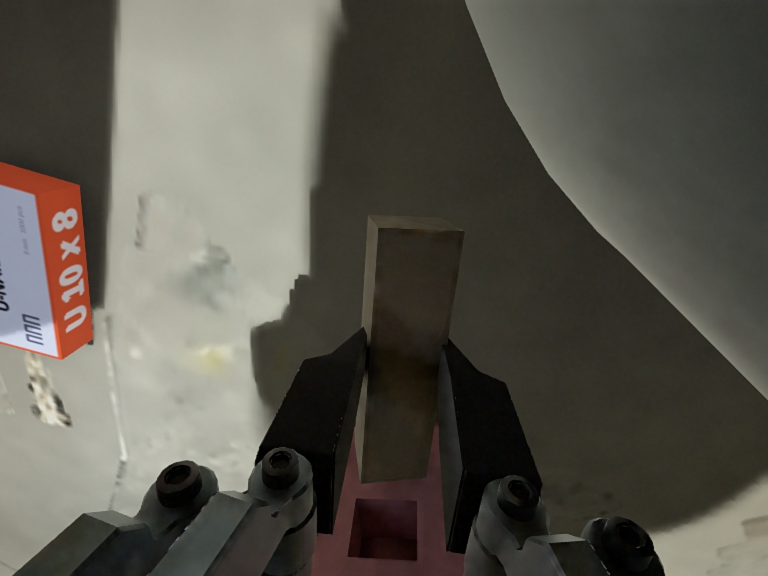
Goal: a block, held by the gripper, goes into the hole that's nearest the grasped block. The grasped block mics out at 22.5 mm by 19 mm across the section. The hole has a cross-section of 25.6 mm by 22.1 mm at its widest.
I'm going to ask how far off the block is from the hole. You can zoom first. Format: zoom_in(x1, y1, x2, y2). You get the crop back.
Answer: zoom_in(210, 176, 610, 576)
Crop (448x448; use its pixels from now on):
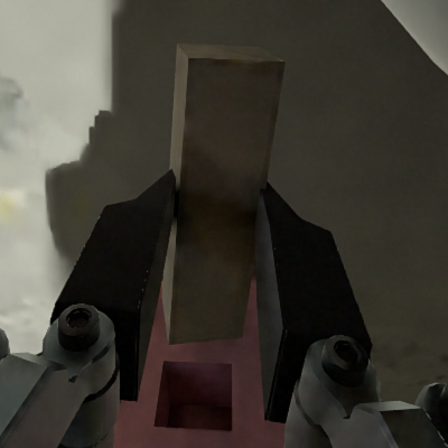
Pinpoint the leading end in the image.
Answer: (200, 316)
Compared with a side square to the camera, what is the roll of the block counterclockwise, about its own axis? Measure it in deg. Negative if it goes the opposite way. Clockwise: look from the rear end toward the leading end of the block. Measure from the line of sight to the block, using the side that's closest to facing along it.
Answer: 15
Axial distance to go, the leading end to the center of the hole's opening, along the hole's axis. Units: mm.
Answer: 35 mm
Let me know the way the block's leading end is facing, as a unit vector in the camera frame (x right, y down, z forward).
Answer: [-0.08, 0.93, 0.35]
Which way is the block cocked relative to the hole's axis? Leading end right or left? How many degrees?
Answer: left, 8°
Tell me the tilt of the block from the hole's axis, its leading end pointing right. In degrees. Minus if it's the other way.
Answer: -8
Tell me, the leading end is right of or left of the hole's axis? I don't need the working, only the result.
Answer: right
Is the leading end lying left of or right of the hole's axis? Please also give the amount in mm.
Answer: right, 4 mm
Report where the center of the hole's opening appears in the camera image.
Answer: (195, 393)
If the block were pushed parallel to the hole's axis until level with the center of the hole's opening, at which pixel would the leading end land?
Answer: (205, 383)
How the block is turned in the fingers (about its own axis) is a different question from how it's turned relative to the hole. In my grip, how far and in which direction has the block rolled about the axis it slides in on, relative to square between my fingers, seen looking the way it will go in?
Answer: 15° counterclockwise
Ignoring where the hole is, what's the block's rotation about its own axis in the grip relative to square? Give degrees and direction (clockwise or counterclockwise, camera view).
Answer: 15° counterclockwise
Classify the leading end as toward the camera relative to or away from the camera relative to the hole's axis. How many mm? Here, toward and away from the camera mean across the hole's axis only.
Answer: away, 3 mm
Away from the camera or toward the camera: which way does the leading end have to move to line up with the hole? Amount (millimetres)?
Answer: toward, 3 mm
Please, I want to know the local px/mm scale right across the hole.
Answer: 2.9
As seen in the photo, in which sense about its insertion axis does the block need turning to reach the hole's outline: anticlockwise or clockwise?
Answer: clockwise
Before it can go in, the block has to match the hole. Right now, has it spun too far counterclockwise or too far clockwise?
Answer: counterclockwise
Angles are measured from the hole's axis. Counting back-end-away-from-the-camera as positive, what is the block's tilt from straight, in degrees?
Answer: 6 degrees
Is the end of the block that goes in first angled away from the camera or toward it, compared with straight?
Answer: toward
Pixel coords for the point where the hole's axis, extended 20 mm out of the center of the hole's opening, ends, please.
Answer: (191, 357)
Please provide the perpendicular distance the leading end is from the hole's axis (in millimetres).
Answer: 5 mm
